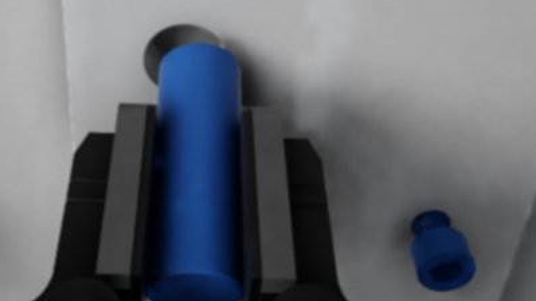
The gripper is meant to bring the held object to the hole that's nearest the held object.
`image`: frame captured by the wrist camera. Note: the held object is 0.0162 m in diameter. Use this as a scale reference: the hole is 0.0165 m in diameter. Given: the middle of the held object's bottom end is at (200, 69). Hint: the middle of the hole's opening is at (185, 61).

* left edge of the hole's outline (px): (143, 60)
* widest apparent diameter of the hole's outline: 83 px
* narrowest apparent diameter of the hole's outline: 69 px
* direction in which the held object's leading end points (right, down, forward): [0.02, -0.77, 0.63]
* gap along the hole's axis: 3 mm
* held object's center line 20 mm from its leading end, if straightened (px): (199, 129)
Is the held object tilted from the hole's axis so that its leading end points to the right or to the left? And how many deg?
right, 1°
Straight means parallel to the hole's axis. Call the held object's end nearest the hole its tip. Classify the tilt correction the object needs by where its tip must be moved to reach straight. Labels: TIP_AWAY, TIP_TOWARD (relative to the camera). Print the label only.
TIP_AWAY
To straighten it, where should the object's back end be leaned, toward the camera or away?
It should be leaned toward the camera.
